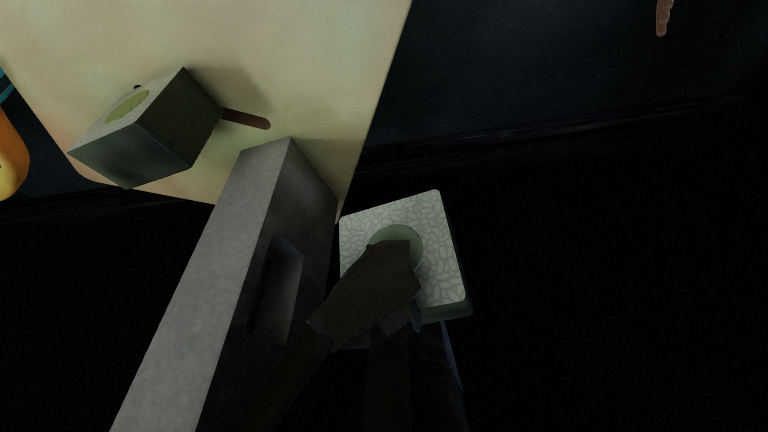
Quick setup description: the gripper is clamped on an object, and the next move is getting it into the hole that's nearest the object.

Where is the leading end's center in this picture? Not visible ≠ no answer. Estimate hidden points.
[353, 275]
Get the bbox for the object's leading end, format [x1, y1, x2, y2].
[338, 217, 368, 334]
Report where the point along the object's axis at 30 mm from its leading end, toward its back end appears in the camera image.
[435, 255]
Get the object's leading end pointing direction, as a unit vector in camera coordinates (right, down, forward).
[-0.93, 0.27, 0.24]
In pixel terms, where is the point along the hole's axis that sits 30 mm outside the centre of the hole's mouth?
[349, 276]
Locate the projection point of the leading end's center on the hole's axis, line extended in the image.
[354, 276]
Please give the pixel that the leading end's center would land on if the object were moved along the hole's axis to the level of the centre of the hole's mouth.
[278, 285]
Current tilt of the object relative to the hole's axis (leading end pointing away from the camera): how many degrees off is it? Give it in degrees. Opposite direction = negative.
-1
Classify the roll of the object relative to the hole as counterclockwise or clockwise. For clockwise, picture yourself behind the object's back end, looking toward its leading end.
counterclockwise
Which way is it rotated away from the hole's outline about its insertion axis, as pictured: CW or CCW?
CCW
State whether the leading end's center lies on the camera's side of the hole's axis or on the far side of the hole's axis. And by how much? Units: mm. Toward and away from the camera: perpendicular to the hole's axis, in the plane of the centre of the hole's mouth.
camera's side, 0.6 mm
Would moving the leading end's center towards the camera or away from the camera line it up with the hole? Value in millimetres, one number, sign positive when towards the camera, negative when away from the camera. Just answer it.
-0.6
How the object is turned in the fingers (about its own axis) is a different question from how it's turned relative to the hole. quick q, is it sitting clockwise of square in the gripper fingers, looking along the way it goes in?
no
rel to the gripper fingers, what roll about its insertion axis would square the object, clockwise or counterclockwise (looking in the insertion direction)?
clockwise
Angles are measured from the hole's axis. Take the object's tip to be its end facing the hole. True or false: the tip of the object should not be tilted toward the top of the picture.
False
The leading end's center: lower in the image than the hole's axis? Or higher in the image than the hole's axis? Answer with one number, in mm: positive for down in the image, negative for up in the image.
-0.3
